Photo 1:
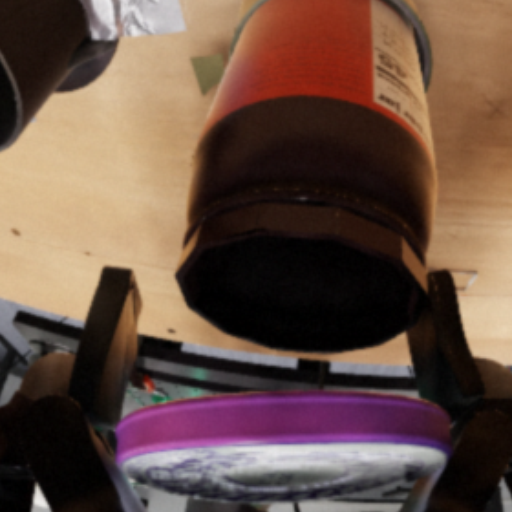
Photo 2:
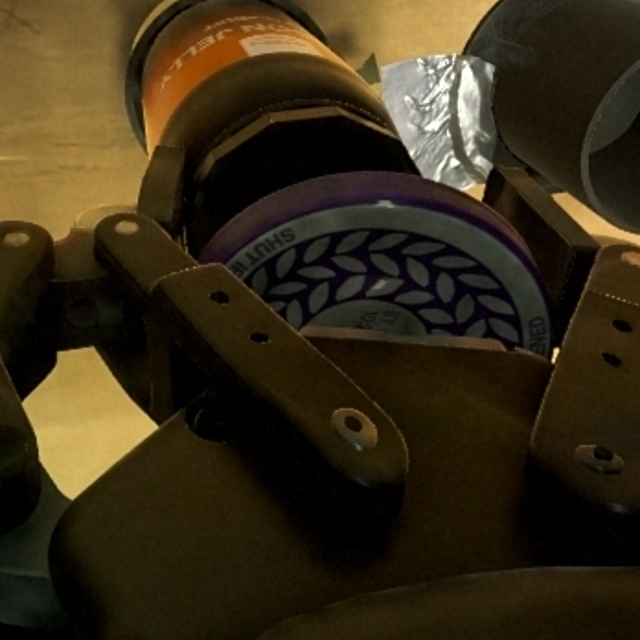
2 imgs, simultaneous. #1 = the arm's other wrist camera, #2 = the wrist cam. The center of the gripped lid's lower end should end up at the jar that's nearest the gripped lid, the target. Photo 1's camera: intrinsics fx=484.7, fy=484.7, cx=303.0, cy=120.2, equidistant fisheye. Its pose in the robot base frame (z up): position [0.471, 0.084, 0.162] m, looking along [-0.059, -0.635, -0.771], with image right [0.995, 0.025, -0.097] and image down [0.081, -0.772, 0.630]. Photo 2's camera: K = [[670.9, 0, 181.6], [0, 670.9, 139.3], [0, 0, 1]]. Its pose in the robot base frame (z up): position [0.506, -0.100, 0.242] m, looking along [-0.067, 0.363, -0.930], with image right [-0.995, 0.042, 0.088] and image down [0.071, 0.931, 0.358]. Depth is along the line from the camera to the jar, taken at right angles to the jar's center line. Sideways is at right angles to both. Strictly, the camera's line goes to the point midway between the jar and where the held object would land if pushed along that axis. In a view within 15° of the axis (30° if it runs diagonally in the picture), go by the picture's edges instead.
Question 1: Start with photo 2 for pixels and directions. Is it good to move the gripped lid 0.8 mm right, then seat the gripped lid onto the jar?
No. Tilt the gripped lid's rear end 9.3 degrees right, pivoting on its leading end. Then make that move, and slide it straight on.
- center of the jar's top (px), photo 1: (298, 305)
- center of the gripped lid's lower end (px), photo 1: (284, 446)
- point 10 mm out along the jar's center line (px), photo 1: (293, 342)
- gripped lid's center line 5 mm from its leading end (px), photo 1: (285, 469)
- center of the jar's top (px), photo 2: (310, 234)
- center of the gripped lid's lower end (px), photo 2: (356, 328)
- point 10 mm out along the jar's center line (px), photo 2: (322, 256)
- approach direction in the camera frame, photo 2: [-0.09, -0.36, 0.93]
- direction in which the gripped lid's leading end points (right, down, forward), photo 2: [0.07, -0.41, 0.91]
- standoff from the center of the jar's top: 35.0 mm
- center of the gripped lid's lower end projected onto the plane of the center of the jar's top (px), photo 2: (307, 237)
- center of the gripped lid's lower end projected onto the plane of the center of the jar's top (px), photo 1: (301, 304)
